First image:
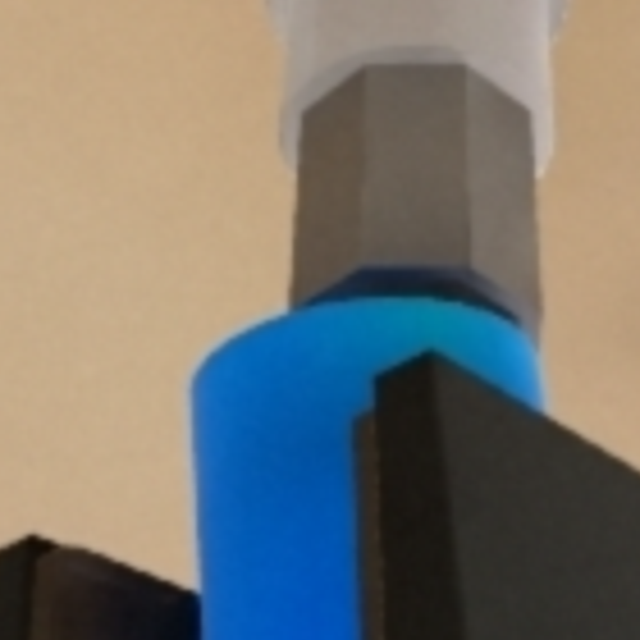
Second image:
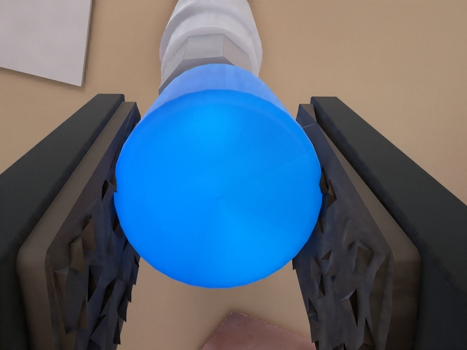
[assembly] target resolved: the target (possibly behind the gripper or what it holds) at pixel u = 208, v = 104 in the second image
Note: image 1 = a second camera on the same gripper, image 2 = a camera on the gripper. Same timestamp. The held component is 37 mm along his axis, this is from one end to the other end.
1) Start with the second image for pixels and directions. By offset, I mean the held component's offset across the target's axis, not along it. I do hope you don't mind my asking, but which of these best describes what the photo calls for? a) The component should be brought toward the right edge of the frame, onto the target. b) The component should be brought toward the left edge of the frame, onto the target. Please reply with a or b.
b

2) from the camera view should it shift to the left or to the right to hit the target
to the left

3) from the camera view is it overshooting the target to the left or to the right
to the right

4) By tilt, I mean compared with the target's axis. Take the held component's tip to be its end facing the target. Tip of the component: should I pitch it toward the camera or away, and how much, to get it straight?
Toward, 11°

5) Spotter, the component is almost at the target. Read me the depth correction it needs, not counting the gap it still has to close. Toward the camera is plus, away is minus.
+3.4 mm

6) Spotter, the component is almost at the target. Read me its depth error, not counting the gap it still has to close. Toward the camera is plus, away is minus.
-3.4 mm

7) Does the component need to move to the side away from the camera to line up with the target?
No
